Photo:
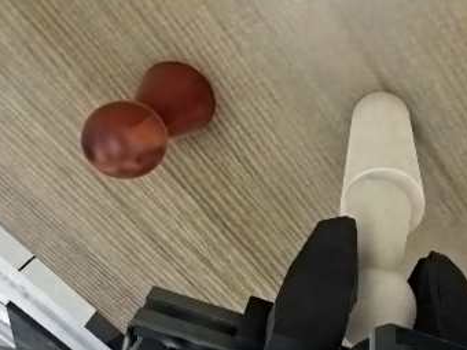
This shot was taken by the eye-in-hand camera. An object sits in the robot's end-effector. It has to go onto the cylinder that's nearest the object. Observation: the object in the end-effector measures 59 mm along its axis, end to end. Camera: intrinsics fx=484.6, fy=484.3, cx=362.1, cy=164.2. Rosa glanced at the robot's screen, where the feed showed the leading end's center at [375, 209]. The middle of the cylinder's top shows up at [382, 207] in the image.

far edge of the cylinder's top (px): [383, 243]
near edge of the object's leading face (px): [375, 177]
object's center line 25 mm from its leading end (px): [375, 252]
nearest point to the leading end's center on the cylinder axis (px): [382, 210]
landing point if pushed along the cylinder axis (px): [375, 207]
